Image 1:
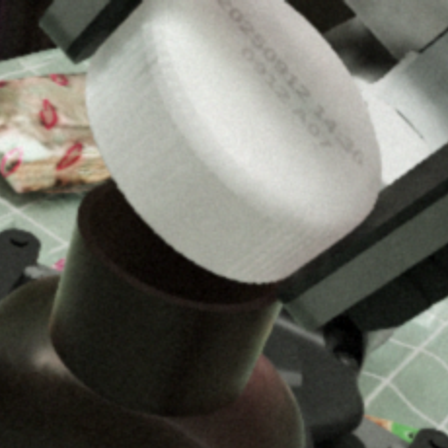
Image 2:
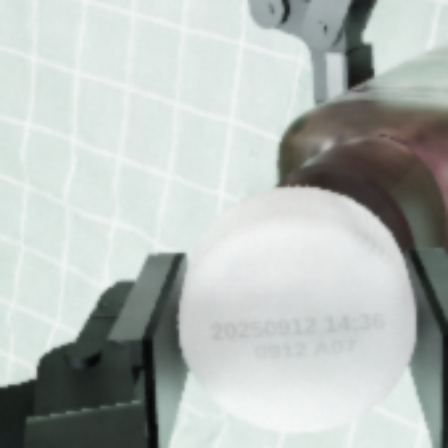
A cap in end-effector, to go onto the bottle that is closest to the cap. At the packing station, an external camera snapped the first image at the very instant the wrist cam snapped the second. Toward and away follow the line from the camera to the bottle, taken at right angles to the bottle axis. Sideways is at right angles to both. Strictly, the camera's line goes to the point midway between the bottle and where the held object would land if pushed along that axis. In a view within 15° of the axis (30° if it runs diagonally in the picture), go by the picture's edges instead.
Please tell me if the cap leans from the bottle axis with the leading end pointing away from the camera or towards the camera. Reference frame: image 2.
away

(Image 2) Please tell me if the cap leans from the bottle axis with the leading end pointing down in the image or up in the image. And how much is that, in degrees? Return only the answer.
up, 21°

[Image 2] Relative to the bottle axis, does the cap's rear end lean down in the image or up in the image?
down

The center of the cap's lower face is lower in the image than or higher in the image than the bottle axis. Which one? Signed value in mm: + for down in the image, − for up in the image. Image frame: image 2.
1

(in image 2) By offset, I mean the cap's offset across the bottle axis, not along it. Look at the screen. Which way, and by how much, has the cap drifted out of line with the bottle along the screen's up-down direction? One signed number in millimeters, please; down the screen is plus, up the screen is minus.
+1 mm

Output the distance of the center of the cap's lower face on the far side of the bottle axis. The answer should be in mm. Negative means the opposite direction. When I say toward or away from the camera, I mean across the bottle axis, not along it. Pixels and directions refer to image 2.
2

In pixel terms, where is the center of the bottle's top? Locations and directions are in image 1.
[187, 239]

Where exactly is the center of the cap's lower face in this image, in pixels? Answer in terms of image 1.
[206, 155]

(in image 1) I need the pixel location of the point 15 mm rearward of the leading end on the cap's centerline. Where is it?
[277, 93]

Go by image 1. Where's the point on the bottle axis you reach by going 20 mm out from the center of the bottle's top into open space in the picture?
[226, 125]

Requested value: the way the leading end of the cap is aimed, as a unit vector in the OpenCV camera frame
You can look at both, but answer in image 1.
[-0.64, 0.43, 0.64]

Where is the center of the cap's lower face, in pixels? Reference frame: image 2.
[296, 288]

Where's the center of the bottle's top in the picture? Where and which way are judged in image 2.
[334, 245]

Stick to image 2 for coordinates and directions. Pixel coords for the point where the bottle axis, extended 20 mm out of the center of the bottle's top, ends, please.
[289, 285]

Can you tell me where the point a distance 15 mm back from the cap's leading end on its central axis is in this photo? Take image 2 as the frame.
[297, 332]

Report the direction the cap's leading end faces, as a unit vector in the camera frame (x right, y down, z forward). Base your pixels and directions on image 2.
[0.02, -0.26, 0.97]

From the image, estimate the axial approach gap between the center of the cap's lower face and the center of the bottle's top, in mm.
16 mm

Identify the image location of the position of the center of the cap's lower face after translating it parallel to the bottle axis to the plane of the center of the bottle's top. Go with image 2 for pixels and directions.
[331, 257]

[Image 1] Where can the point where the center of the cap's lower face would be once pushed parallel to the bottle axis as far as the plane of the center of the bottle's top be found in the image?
[176, 244]

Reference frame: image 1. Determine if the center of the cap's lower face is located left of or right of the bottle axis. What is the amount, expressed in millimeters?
left, 1 mm

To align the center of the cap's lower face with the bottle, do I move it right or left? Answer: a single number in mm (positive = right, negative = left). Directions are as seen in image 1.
1
